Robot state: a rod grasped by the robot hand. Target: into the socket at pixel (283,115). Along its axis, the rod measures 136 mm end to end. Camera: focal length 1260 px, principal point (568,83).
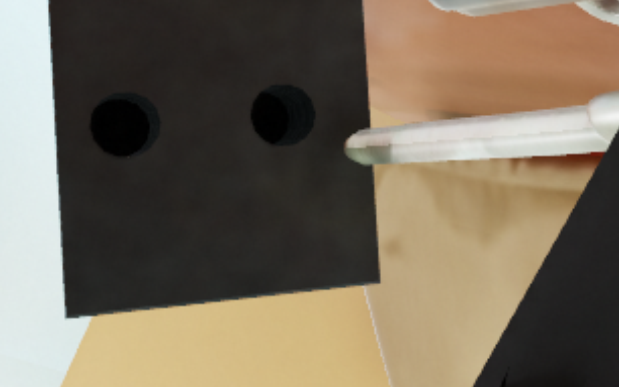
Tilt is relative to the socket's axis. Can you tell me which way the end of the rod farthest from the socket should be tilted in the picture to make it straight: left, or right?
Left

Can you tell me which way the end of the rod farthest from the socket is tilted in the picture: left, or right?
Right

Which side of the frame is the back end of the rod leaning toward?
Right

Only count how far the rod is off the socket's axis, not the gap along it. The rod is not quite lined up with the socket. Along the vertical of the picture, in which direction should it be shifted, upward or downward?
Upward

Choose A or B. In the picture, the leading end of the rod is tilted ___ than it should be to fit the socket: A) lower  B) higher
A

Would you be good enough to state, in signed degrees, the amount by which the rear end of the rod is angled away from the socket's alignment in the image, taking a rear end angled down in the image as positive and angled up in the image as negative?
-2°

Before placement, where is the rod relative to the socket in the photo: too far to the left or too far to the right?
It's too far to the right.

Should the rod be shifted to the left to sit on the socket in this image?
Yes
